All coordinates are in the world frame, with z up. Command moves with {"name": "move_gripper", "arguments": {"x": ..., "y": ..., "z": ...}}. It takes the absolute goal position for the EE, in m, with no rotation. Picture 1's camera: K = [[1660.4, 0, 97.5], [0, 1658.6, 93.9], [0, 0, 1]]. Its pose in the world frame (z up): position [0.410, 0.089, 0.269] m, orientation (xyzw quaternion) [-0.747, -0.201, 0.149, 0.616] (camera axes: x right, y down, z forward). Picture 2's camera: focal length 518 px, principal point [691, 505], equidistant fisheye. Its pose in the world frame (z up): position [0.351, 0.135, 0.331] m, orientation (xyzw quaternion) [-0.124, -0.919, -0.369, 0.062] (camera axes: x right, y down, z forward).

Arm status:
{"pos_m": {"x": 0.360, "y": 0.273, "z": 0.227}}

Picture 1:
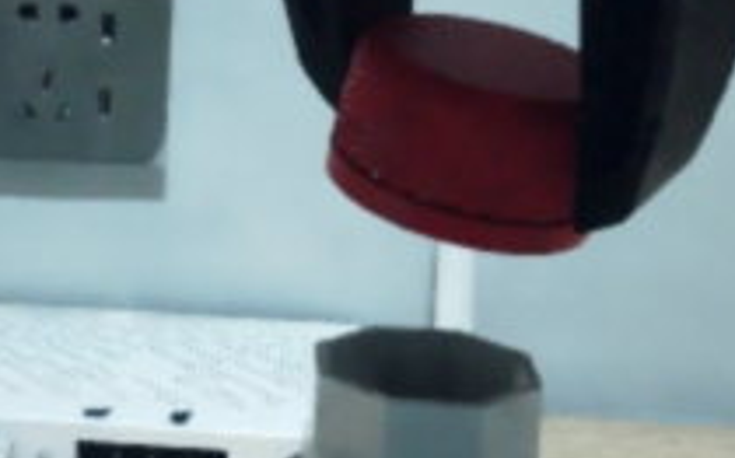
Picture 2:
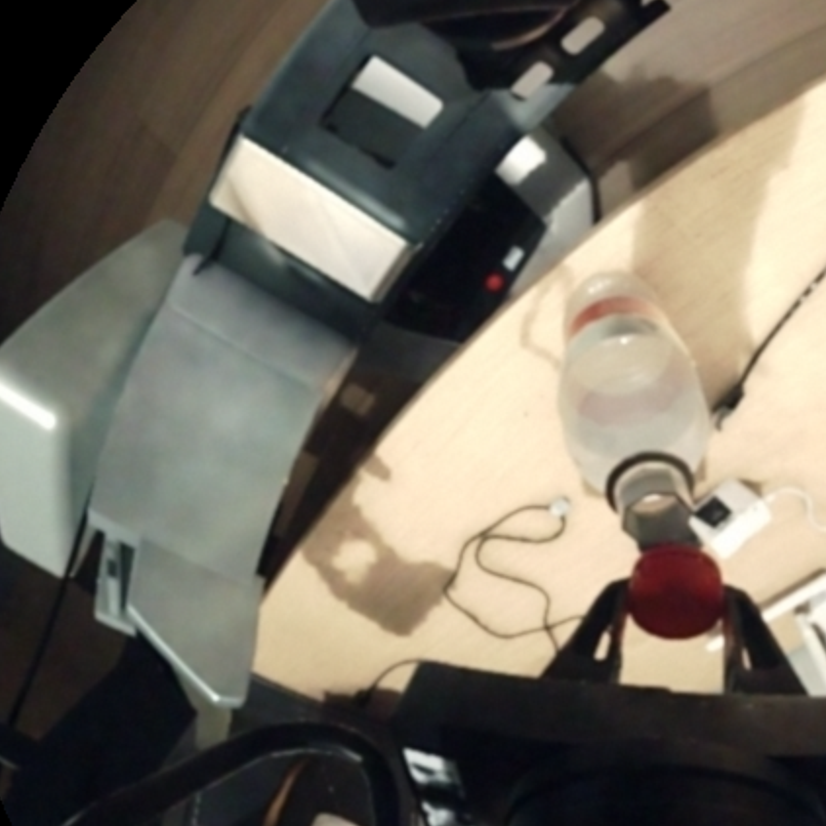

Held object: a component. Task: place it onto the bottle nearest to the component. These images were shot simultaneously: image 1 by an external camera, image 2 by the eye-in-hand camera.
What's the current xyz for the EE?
{"x": 0.360, "y": 0.273, "z": 0.227}

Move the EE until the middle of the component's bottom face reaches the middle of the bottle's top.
{"name": "move_gripper", "arguments": {"x": 0.361, "y": 0.261, "z": 0.210}}

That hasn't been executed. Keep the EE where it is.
{"name": "move_gripper", "arguments": {"x": 0.360, "y": 0.273, "z": 0.227}}
